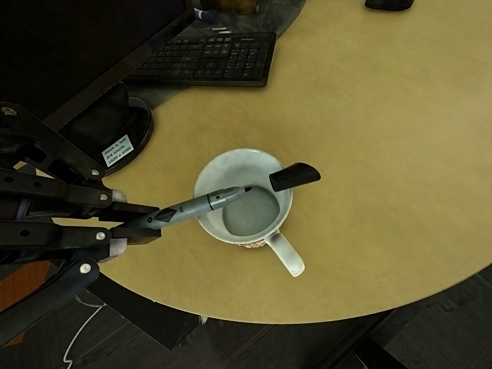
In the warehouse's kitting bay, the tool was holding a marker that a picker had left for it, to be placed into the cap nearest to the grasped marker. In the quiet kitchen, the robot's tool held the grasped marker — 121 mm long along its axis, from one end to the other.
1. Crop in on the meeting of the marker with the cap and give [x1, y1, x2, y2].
[210, 120, 310, 220]
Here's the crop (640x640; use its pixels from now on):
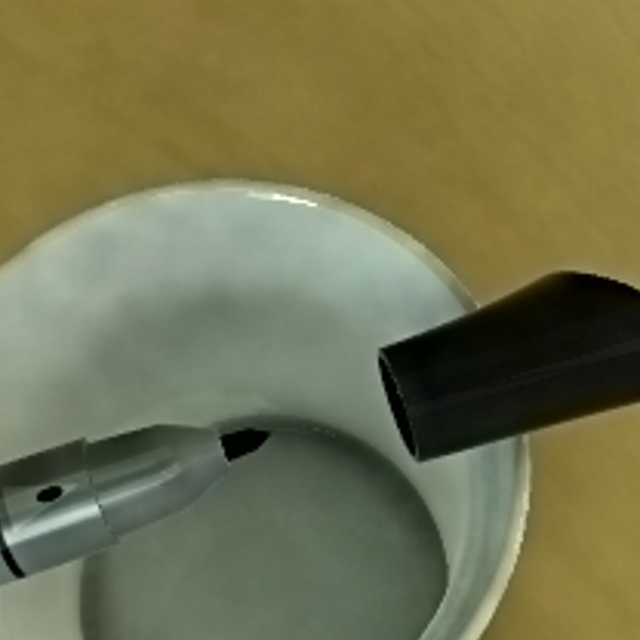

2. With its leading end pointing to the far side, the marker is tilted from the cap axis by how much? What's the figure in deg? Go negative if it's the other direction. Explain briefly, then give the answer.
Leading end at x=273, y=432
30 mm back along its center line: x=59, y=505
If it were straight, that would be at x=58, y=501
The difference has a component of 1.0 px to the near side
At about 1.52 px/mm, that's 1.0 / 1.52 = 0.7 mm
Its tail end leans asin(0.7 / 30) = 1° that way, so its leading end points to the far side
Answer: 1

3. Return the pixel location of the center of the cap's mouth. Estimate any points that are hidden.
x=397, y=406

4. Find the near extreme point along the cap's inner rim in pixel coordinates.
x=404, y=404

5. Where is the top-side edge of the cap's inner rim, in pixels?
x=381, y=356

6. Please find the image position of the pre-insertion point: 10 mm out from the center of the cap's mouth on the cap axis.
x=325, y=429

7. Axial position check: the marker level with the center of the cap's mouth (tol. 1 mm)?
no

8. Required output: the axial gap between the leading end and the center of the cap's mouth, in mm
16.6

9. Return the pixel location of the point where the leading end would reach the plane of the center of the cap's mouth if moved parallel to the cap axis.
x=393, y=393
